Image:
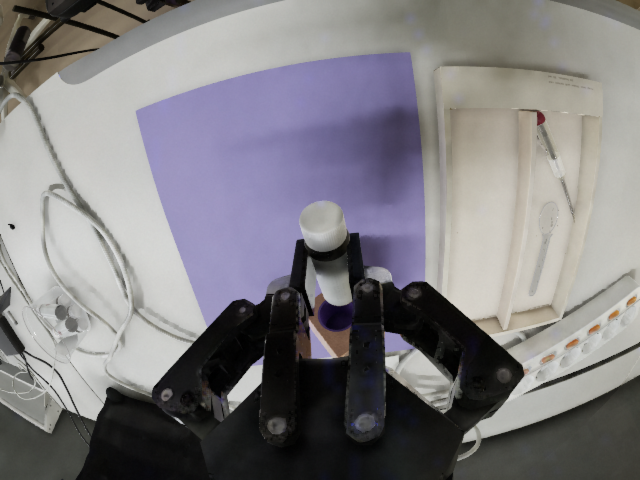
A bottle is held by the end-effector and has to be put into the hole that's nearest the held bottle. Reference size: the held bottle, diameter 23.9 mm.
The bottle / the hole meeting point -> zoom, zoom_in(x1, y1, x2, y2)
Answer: zoom_in(220, 150, 430, 360)
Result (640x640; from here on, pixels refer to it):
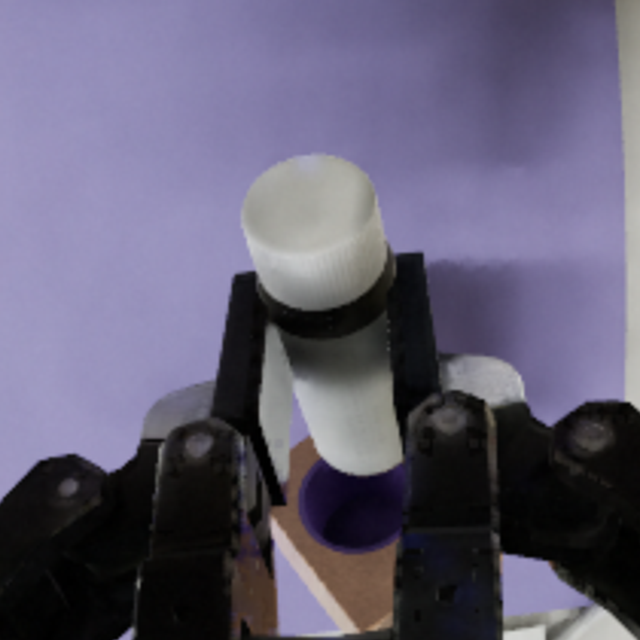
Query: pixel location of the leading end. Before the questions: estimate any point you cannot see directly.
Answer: x=367, y=430
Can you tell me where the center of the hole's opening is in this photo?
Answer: x=358, y=497
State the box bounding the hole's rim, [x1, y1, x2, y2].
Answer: [303, 449, 412, 548]
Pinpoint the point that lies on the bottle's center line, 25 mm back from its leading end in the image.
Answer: x=352, y=374
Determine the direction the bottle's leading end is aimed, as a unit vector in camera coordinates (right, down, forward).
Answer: [0.17, 0.59, 0.79]
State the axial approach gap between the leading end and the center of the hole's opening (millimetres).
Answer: 31
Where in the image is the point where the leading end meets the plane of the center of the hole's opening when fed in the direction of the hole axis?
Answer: x=381, y=489
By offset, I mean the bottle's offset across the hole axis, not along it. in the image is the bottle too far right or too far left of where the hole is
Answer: too far right
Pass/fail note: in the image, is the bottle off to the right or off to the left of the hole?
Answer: Off to the right
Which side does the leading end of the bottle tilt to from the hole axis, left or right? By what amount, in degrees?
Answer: 1 degree right
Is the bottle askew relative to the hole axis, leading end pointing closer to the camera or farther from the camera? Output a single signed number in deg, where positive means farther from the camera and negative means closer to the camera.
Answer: 3
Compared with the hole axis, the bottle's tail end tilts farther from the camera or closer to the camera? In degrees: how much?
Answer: 3 degrees closer
